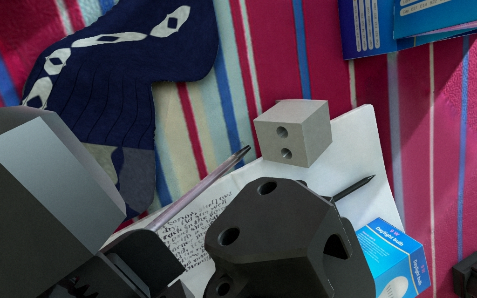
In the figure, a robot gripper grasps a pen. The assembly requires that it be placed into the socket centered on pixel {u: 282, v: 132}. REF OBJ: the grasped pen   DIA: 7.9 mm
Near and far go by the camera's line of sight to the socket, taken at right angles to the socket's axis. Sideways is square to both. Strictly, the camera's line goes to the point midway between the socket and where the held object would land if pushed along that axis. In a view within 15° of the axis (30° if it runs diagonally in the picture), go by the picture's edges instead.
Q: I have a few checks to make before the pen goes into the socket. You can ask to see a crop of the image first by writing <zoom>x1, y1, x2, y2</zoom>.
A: <zoom>210, 90, 310, 190</zoom>
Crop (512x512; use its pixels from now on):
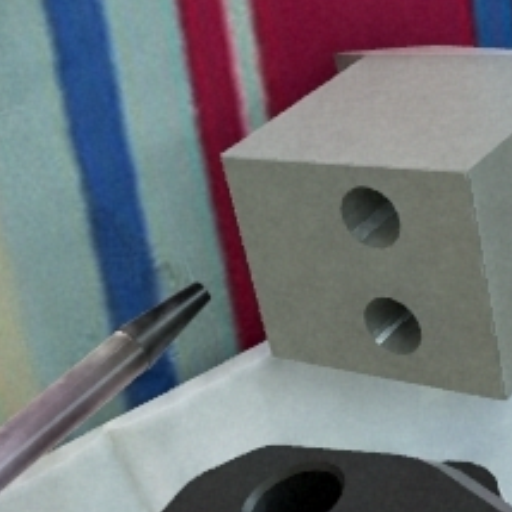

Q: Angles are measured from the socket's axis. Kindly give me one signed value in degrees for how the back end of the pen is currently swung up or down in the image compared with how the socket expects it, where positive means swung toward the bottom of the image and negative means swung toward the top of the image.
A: +1.6°

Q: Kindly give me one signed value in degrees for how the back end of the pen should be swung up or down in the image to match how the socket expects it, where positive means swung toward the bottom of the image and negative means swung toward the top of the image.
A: -1.6°

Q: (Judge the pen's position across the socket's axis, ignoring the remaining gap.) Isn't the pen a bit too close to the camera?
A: No

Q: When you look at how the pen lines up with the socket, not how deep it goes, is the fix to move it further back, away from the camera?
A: No

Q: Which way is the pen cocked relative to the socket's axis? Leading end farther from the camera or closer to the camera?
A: closer
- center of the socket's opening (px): (370, 217)
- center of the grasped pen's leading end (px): (205, 288)
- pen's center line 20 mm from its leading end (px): (117, 361)
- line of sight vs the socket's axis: 43.8 degrees
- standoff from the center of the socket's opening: 27 mm
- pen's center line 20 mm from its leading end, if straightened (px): (124, 350)
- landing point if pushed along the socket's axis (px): (301, 214)
